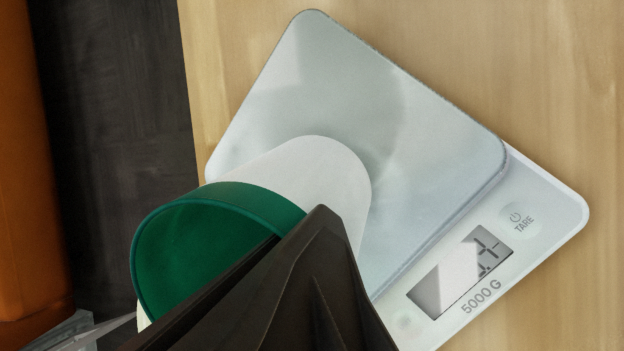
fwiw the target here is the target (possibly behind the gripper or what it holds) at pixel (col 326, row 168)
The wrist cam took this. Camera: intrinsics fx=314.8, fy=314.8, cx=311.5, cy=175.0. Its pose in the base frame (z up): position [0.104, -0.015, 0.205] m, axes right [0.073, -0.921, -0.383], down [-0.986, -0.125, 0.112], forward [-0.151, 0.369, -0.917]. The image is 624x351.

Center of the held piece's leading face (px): [316, 188]
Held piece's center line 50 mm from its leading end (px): [284, 229]
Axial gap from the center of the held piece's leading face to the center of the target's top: 14 mm
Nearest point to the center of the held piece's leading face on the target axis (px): [317, 170]
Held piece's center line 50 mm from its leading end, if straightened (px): [276, 204]
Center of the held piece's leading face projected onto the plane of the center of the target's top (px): [325, 184]
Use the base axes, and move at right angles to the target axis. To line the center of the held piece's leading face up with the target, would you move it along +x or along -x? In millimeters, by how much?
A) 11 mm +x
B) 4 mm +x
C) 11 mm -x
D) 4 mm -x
A
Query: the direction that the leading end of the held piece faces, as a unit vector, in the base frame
[0.23, 0.09, -0.97]
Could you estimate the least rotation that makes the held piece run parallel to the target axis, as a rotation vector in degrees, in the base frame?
[-5, 13, 0]
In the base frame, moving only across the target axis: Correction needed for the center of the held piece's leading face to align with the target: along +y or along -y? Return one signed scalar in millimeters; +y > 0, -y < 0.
0
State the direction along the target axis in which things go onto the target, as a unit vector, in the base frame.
[0.00, 0.00, -1.00]
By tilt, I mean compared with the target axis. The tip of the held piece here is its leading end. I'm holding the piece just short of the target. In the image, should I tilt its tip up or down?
Down
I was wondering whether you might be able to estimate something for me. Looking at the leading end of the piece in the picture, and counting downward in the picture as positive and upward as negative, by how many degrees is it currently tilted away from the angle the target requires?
-14°
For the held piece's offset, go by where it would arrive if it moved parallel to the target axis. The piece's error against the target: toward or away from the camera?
Away
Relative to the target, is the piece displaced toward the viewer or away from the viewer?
Away from the viewer
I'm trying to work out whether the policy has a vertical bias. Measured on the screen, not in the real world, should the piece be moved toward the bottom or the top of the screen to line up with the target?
Top
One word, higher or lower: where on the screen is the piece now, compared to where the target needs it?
lower
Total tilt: 14°
